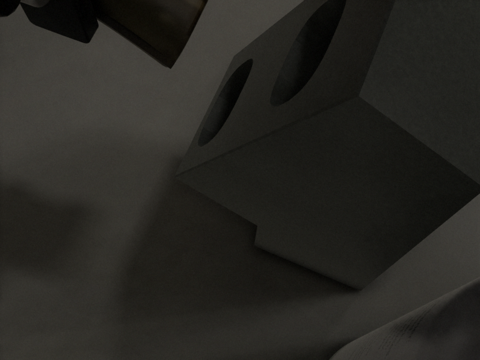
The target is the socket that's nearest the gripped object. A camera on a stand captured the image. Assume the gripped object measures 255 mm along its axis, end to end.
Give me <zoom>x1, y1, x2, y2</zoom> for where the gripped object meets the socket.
<zoom>140, 0, 360, 220</zoom>
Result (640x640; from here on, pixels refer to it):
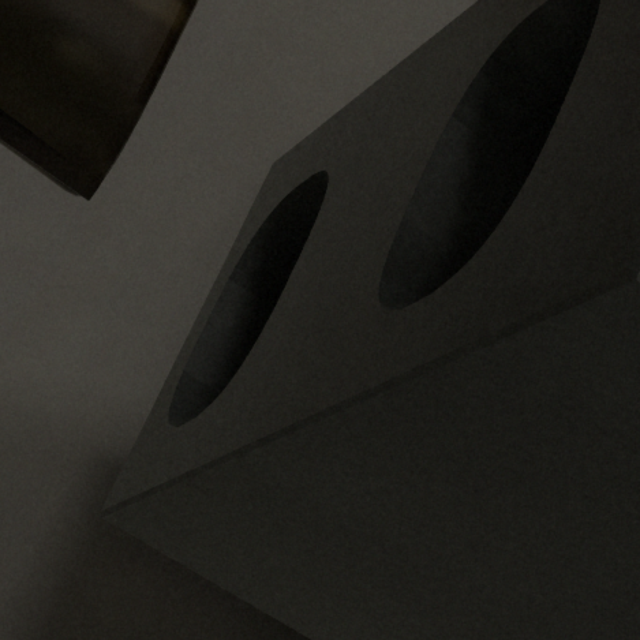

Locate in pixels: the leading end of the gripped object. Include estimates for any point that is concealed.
[153, 82]

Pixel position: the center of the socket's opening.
[246, 298]

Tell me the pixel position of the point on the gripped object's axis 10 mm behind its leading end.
[76, 35]

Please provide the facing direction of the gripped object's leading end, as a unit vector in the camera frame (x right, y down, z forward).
[0.85, 0.46, 0.26]

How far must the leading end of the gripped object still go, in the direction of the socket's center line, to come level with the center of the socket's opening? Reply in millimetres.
25.7 mm

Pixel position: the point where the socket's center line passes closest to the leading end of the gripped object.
[75, 186]

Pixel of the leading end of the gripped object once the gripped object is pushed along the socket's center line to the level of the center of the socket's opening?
[331, 205]

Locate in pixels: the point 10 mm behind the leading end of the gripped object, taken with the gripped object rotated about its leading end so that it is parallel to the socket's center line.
[80, 31]

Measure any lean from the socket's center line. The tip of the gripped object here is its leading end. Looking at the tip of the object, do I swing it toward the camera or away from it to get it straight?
Away

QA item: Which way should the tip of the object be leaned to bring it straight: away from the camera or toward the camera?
The tip should be leaned 4° away from the camera.

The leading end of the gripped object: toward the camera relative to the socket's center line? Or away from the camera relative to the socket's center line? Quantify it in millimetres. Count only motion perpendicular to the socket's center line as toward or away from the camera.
toward, 10.3 mm
